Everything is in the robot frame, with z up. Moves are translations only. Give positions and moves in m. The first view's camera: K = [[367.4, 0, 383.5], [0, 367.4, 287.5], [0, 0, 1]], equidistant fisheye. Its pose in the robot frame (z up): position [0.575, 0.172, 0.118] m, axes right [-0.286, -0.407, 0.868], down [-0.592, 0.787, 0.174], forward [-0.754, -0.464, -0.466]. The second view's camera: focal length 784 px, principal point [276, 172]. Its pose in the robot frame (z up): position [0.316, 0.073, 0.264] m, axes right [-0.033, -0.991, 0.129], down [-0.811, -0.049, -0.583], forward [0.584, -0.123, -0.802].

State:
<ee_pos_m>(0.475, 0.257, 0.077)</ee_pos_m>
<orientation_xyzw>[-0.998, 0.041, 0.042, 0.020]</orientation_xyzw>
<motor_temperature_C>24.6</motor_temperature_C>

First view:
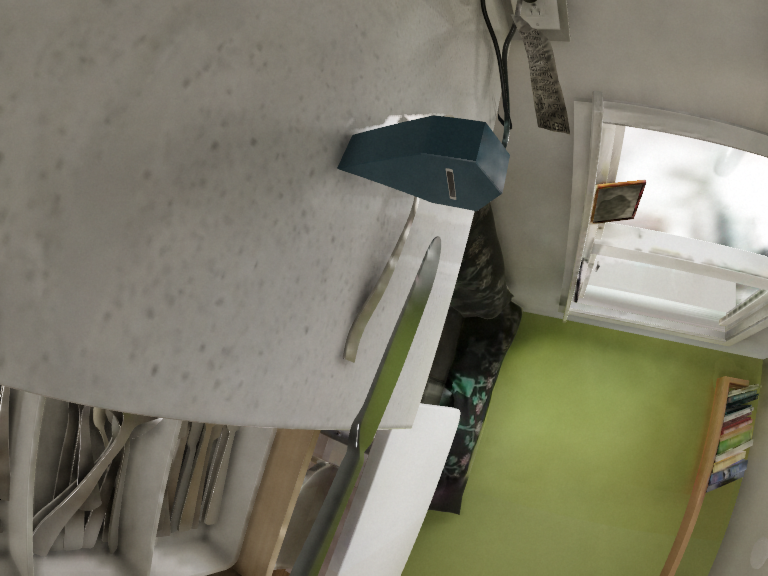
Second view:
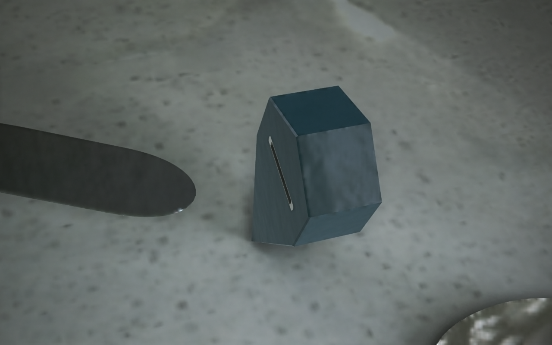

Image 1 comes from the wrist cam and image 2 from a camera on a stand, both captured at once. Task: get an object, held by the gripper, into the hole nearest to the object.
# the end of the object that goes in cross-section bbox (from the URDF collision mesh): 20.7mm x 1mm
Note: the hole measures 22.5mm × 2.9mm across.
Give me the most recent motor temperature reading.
24.6 C
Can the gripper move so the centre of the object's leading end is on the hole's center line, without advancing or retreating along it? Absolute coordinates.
(0.478, 0.258, 0.076)
